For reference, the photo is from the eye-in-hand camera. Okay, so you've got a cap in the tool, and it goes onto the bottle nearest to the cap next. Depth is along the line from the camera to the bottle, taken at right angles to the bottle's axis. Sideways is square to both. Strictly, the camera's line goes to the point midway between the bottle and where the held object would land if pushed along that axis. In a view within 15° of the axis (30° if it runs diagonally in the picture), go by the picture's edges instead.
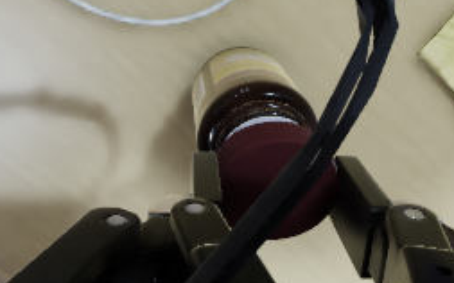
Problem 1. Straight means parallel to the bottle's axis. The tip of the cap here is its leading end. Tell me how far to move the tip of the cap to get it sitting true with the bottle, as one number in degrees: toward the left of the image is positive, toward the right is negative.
5.7°
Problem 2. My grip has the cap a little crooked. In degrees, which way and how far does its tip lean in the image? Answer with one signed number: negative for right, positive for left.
-5.7°
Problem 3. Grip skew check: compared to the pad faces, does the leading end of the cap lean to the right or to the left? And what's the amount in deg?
Unclear from this view: probably between 15.0° left and 19.0° right. A closer look or another angle would help.
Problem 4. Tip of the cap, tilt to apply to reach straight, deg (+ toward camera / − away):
-10.2°
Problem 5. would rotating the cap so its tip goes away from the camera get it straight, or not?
yes
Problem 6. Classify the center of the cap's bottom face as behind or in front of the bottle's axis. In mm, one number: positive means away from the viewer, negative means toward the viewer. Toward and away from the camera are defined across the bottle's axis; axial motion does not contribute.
0
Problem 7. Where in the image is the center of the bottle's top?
(268, 165)
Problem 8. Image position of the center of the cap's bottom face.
(271, 173)
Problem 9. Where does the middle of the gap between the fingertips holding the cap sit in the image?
(270, 179)
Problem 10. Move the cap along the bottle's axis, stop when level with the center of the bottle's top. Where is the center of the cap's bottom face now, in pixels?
(268, 166)
